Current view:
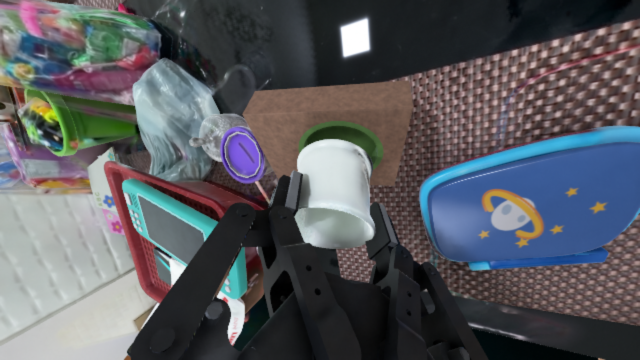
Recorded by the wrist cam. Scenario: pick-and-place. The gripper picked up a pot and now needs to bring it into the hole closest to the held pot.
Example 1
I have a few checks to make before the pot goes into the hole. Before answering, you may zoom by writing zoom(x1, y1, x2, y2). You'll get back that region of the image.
zoom(220, 70, 430, 280)
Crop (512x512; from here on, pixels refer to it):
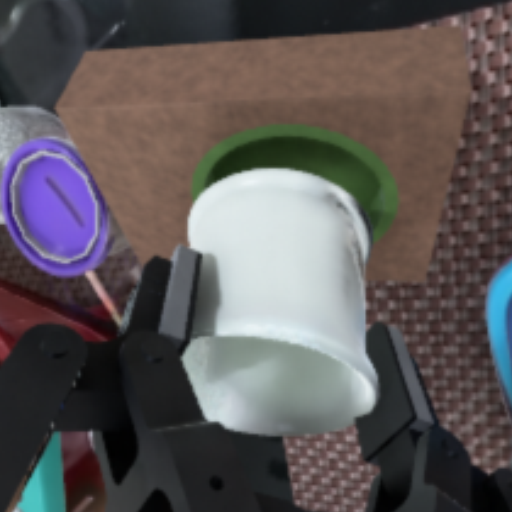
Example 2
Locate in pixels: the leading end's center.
(279, 235)
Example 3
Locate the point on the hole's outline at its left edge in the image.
(203, 195)
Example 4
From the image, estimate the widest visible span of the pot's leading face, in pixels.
182
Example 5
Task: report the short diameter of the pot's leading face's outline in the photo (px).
122
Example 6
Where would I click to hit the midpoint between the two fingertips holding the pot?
(278, 312)
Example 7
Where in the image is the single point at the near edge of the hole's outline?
(301, 135)
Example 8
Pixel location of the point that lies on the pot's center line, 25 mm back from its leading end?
(271, 291)
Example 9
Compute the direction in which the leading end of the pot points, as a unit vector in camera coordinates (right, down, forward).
[0.14, -0.78, 0.61]
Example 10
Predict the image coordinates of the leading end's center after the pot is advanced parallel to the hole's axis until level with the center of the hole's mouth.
(283, 203)
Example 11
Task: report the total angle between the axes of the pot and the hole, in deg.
4
